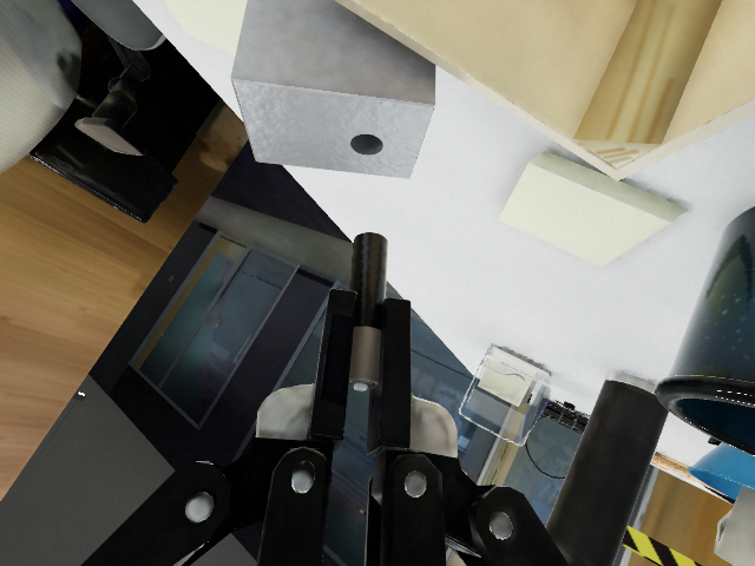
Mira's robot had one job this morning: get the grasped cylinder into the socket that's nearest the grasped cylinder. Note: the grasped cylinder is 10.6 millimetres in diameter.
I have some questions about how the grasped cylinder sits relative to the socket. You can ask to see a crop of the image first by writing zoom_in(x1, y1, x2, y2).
zoom_in(180, 60, 550, 430)
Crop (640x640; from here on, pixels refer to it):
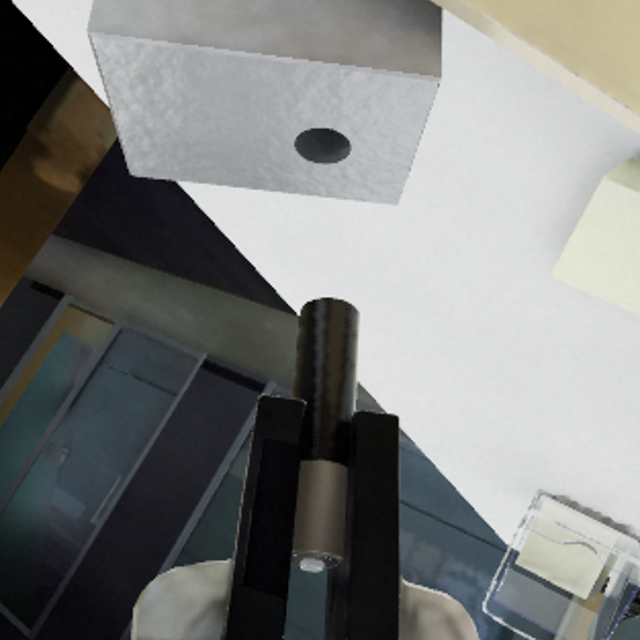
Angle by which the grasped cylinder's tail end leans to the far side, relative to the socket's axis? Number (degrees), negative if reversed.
-8
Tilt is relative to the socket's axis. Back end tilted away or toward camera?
toward
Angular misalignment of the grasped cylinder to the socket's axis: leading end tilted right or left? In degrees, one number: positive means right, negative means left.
0
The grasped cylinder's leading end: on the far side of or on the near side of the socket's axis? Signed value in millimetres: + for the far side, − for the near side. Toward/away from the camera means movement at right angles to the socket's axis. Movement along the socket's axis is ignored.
-4
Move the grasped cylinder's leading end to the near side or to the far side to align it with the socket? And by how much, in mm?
far side, 4 mm
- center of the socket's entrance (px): [322, 146]
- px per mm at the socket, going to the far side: 3.2
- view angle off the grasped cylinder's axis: 58°
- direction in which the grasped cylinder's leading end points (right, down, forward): [0.05, -0.89, 0.45]
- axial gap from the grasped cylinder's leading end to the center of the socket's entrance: 37 mm
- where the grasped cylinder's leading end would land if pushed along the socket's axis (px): [342, 136]
